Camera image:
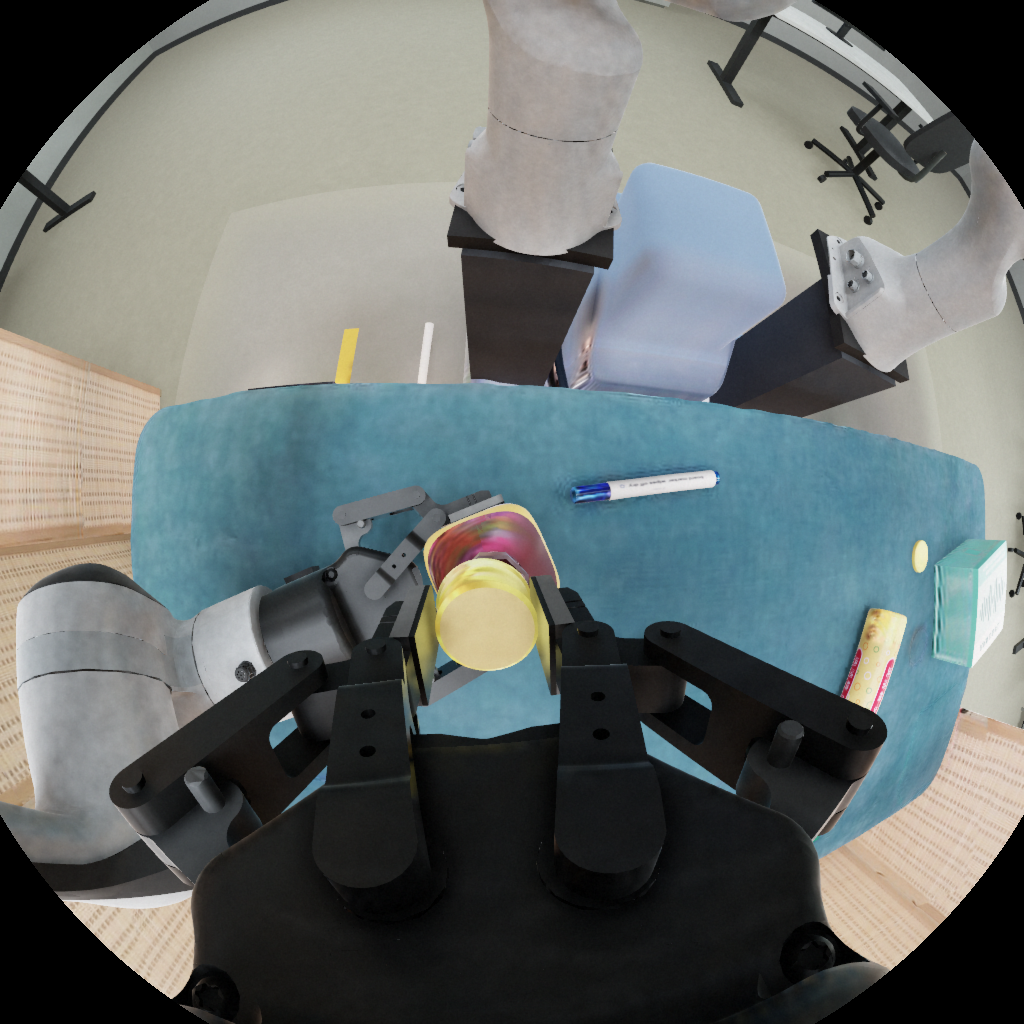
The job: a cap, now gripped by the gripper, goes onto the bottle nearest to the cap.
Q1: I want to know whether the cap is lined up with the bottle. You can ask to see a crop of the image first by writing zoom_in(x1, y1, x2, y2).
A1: zoom_in(400, 510, 560, 670)
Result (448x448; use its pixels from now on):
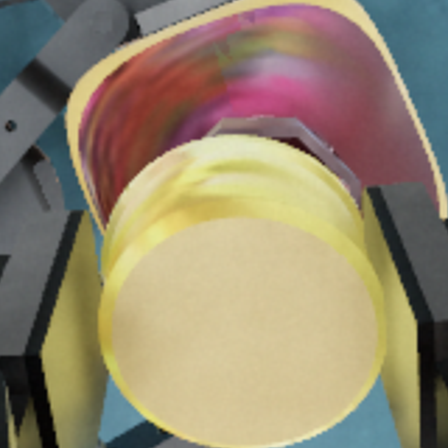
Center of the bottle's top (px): (262, 224)
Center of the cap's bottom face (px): (235, 259)
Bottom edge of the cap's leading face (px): (236, 376)
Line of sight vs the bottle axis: 9°
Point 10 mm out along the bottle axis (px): (264, 237)
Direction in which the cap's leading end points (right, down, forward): [-0.08, -0.16, 0.98]
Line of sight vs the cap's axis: 22°
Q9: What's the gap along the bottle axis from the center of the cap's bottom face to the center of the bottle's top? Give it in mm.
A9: Unclear when looking along the axis: probably 5 to 22 mm. A side view would help.
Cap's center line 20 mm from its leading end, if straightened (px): (235, 294)
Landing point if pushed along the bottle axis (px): (235, 248)
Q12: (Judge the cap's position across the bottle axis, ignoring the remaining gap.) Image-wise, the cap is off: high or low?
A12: Low
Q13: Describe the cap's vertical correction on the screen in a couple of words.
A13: Move it up
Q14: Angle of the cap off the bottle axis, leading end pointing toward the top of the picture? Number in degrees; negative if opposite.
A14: 11
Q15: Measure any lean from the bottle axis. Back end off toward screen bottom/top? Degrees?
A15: Toward screen bottom, 11°
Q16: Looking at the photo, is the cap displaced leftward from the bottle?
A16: Yes
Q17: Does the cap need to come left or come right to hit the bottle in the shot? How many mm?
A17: Right, 4 mm
